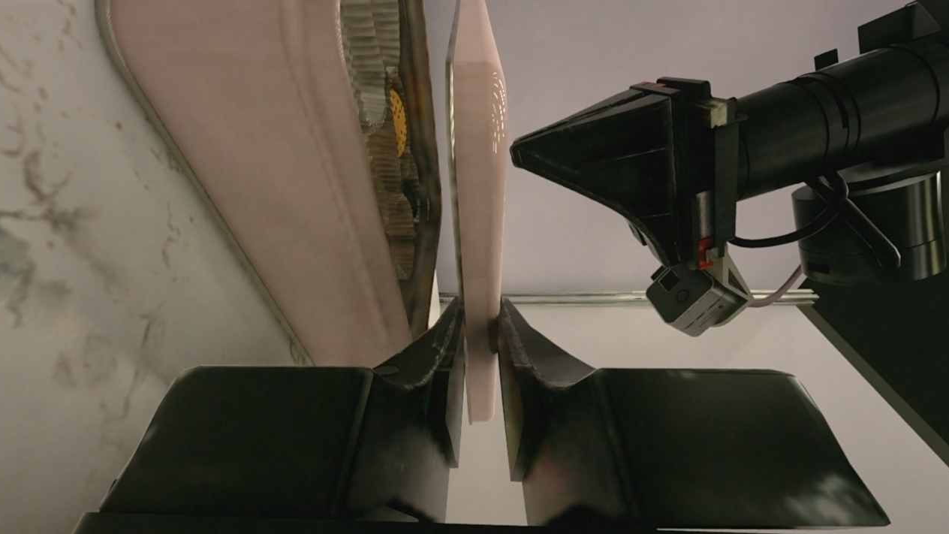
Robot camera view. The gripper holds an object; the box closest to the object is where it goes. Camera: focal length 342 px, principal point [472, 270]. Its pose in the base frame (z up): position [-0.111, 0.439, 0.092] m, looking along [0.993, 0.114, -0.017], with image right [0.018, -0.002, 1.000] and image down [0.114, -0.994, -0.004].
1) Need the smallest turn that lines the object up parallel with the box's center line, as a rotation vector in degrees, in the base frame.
[1, 0, 0]
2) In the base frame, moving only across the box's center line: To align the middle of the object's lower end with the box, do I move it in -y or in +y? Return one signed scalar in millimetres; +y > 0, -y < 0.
28.0
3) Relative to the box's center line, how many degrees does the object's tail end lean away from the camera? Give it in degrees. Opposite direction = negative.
1
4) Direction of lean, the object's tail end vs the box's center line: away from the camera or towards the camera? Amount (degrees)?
away, 1°
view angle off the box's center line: 81°
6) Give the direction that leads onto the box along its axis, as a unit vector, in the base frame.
[0.00, 0.00, -1.00]
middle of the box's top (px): [420, 165]
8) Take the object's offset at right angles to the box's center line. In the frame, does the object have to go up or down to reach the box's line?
It has to go up in the frame.
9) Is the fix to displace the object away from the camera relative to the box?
Yes
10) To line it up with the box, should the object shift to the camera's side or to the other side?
the other side
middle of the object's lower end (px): [464, 209]
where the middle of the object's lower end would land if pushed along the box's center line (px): [419, 210]
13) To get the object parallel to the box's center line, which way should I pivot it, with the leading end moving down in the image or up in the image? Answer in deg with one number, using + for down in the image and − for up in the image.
-1
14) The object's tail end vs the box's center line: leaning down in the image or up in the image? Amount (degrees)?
up, 1°
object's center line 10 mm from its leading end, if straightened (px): [481, 209]
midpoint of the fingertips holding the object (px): [478, 293]
